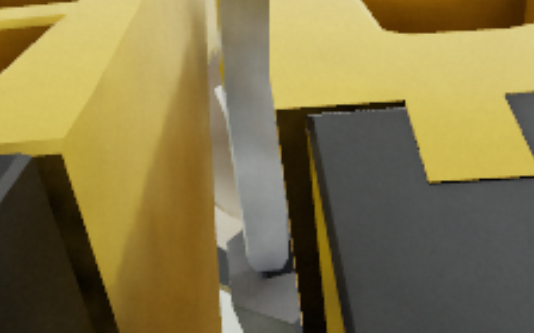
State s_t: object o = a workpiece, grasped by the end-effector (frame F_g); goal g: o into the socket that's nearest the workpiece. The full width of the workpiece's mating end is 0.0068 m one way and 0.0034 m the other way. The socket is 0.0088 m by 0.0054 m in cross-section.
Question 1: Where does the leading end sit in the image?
[267, 261]

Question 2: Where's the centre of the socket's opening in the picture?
[282, 258]

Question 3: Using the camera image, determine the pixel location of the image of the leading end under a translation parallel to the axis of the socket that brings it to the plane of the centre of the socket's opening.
[271, 269]

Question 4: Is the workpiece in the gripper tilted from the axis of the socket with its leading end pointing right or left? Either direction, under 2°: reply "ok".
left

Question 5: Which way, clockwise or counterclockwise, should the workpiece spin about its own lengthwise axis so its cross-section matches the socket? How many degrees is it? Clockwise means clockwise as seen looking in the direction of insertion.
counterclockwise, 2°

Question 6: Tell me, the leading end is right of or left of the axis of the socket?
left

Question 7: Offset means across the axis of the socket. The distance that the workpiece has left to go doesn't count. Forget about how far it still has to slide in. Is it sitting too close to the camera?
Yes

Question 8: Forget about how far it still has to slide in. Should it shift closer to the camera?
No

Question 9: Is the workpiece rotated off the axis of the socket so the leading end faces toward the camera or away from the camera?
away

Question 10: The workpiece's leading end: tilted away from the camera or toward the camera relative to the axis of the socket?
away
